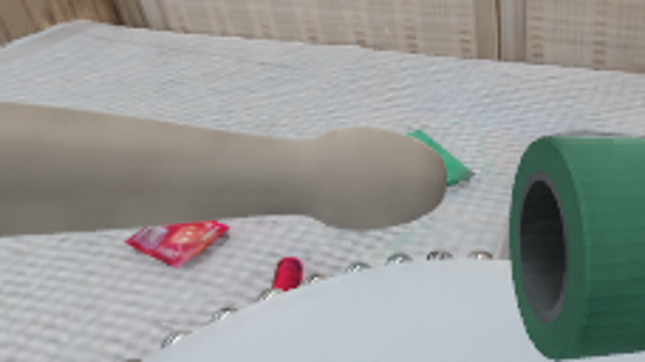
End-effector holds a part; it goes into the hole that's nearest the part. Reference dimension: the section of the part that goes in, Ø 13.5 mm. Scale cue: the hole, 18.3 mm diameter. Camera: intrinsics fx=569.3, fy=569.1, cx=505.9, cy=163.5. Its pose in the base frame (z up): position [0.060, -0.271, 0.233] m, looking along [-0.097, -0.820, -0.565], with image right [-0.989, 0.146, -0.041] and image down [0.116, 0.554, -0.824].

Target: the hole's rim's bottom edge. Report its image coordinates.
[542, 313]
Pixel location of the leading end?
[446, 181]
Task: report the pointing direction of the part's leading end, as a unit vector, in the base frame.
[-0.98, -0.04, -0.21]
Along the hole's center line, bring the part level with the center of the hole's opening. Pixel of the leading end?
[539, 180]
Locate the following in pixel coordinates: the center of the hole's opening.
[540, 246]
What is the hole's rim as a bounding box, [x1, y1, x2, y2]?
[520, 180, 565, 313]
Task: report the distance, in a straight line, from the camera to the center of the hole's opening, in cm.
8.0 cm
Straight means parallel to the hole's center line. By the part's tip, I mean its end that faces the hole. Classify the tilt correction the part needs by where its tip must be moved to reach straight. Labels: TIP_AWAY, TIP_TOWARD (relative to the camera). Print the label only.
TIP_AWAY
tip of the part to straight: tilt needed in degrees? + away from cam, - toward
+2°
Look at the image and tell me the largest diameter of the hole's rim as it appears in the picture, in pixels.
133
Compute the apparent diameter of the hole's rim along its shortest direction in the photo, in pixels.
45
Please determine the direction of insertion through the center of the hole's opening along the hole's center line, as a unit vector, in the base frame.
[-0.98, -0.09, -0.20]
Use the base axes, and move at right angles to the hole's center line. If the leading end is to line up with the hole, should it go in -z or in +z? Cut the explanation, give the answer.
-z
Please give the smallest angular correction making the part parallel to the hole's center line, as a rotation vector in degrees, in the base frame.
[-1, 0, 3]
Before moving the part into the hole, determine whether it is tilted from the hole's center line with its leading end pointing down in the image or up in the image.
Down
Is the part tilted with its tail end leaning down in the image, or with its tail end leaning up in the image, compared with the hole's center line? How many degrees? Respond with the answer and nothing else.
2 degrees up
